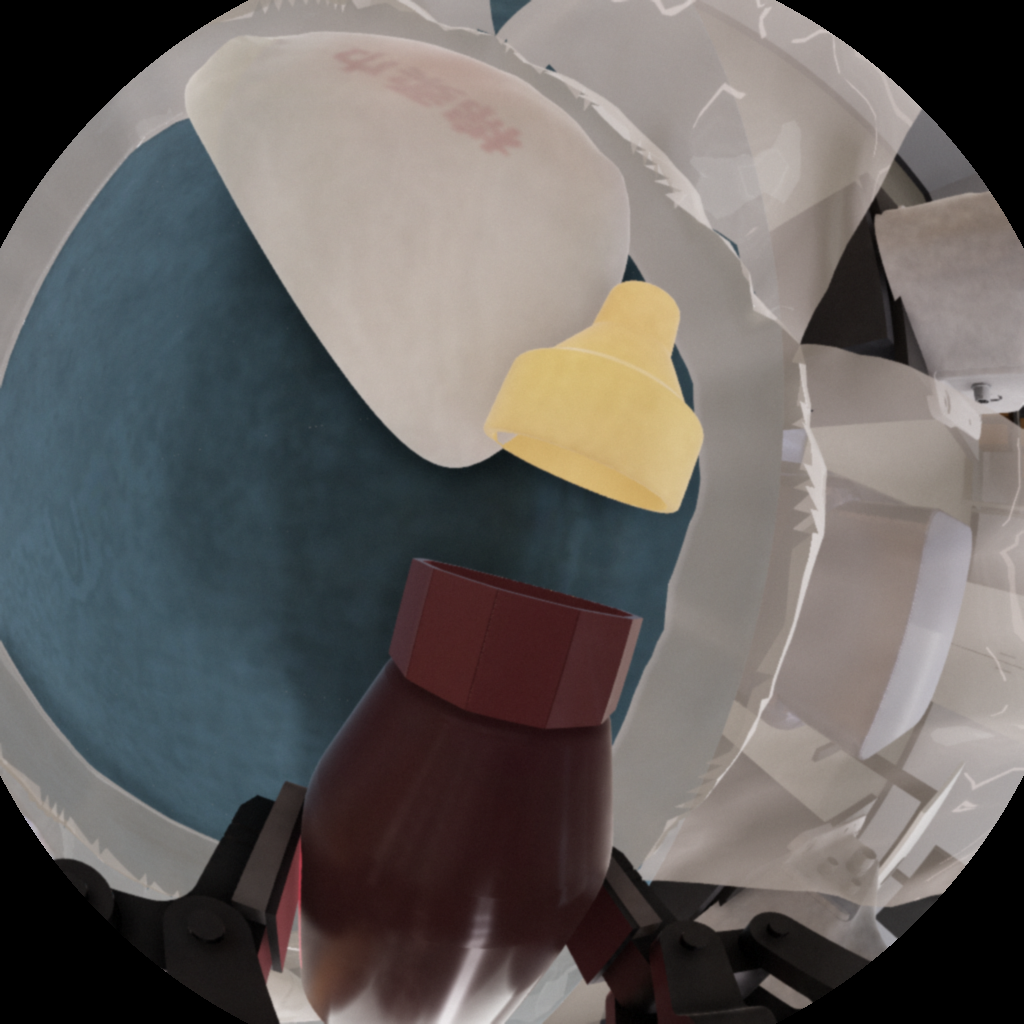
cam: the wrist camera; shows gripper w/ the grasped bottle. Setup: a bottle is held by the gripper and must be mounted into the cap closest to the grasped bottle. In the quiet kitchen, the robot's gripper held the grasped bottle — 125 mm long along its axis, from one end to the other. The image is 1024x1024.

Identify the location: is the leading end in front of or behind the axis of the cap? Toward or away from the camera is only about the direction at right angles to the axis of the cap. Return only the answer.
In front
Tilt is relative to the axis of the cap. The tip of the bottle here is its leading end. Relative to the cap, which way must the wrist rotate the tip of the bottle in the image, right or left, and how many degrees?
Right, 8.7 degrees
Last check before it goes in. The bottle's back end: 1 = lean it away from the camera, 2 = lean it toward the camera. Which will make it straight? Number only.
1
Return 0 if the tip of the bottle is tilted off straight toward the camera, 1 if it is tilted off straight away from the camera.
1
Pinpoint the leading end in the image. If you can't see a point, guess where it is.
(528, 588)
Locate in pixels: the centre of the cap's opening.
(578, 473)
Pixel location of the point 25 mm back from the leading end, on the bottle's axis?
(488, 729)
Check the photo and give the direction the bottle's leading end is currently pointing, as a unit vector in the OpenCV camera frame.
[0.26, -0.96, 0.12]
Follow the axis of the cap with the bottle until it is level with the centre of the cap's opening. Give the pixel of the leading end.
(584, 457)
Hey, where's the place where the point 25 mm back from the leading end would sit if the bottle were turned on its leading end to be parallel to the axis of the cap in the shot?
(469, 714)
